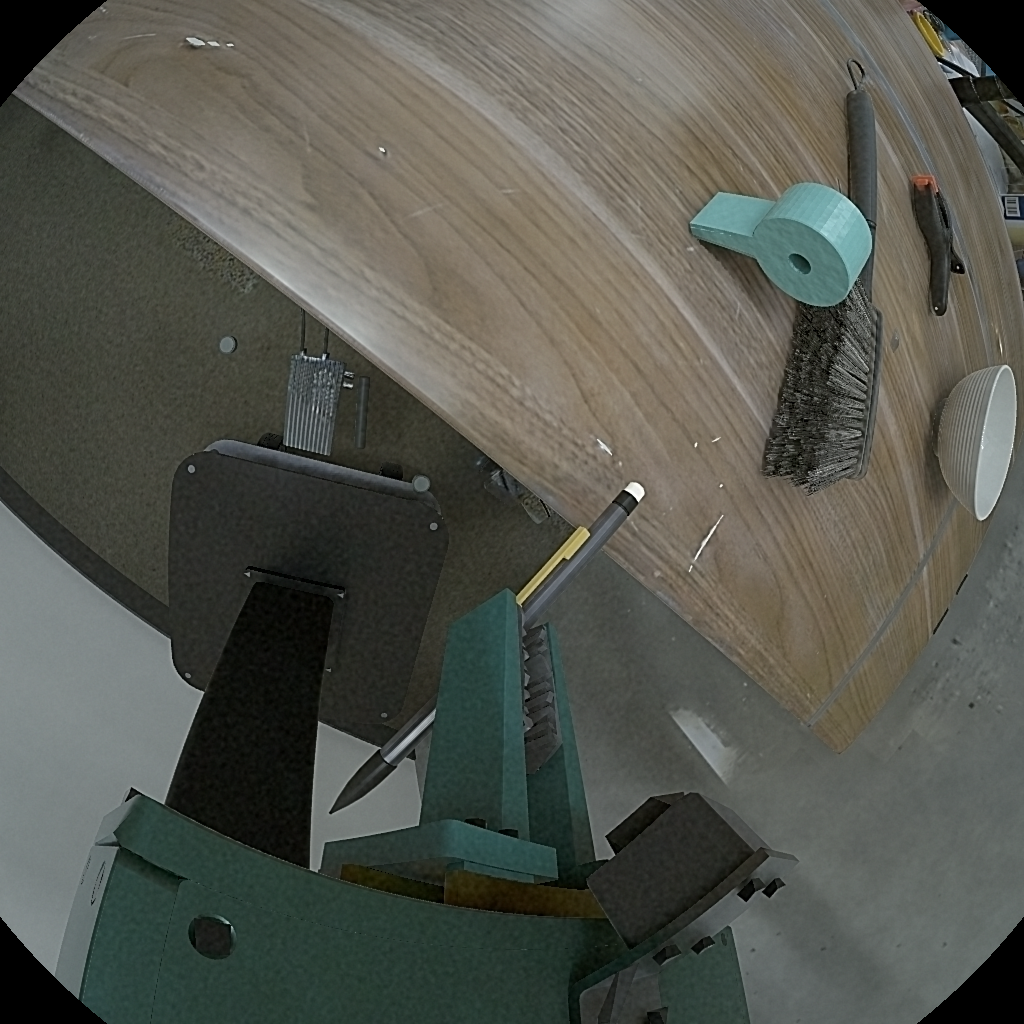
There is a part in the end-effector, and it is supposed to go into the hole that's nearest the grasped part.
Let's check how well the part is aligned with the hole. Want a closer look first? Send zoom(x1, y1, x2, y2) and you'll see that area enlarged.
zoom(554, 90, 1024, 560)
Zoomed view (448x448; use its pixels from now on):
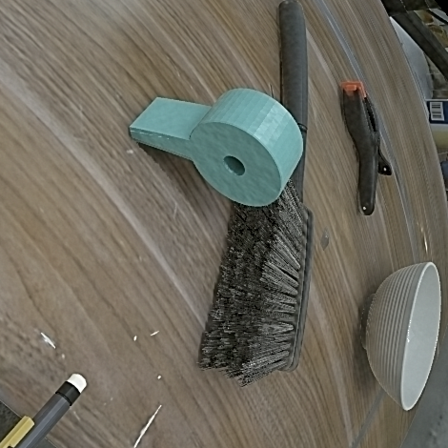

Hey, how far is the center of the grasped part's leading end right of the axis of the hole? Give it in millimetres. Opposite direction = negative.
+2

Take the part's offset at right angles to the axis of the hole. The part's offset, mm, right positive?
2 mm

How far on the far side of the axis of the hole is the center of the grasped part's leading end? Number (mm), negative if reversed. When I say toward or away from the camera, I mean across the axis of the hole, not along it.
+2

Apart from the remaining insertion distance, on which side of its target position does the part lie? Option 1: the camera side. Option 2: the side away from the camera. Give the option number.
2

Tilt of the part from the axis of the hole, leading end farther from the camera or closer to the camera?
farther

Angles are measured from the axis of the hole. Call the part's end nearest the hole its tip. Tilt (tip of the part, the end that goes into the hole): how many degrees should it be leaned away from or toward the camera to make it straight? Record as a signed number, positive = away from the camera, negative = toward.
-16°
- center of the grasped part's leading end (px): [80, 378]
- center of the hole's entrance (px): [233, 165]
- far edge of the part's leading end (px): [78, 381]
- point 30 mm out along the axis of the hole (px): [203, 208]
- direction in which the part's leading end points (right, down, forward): [0.68, -0.71, 0.19]
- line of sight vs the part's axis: 66°
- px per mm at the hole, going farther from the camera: 1.4
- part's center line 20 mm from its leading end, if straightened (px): [44, 422]
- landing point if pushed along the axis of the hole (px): [236, 171]
